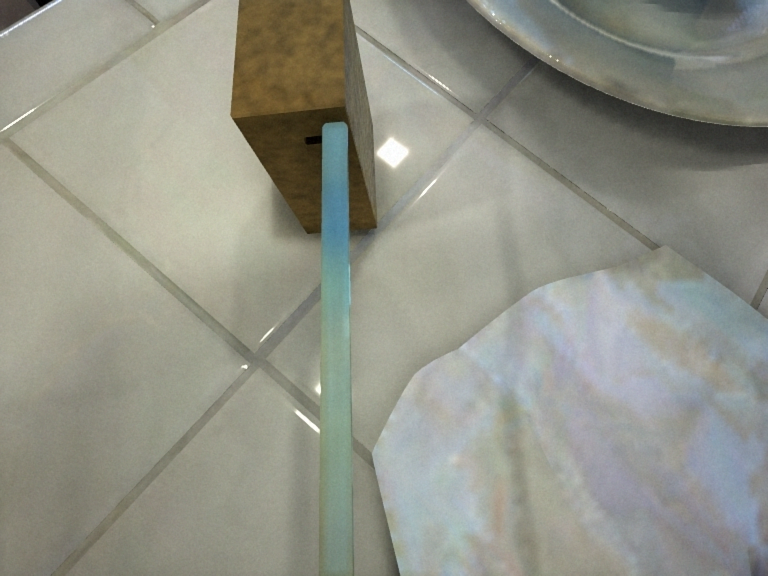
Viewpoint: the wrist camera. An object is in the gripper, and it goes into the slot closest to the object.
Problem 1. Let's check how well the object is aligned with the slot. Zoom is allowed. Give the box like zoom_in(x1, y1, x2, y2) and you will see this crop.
zoom_in(210, 20, 430, 240)
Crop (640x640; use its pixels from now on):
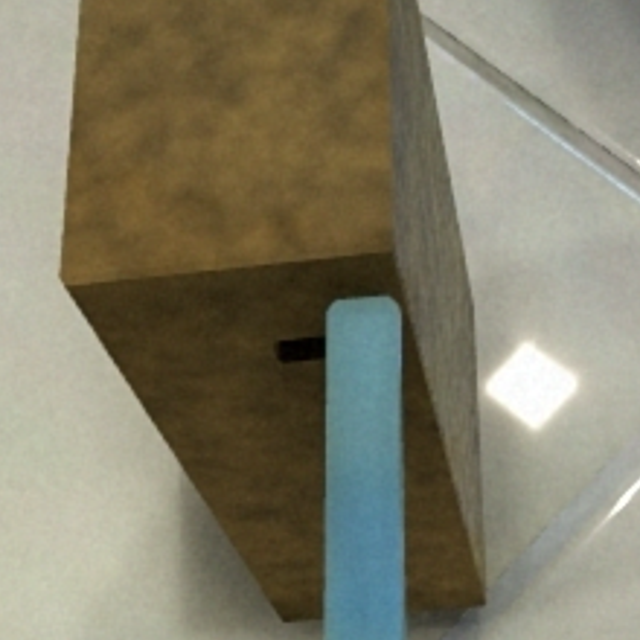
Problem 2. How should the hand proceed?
Move the object 3.4 mm to the left and 7.4 mm further from the camera. Then slide it straight in.
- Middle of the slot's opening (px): [313, 348]
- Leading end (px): [363, 303]
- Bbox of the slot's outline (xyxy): [273, 334, 353, 362]
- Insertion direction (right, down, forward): [-0.05, -0.95, 0.30]
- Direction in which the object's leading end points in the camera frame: [-0.04, -0.95, 0.31]
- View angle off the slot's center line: 53°
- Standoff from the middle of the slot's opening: 1.9 mm
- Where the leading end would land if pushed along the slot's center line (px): [363, 280]
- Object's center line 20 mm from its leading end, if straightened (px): [367, 581]
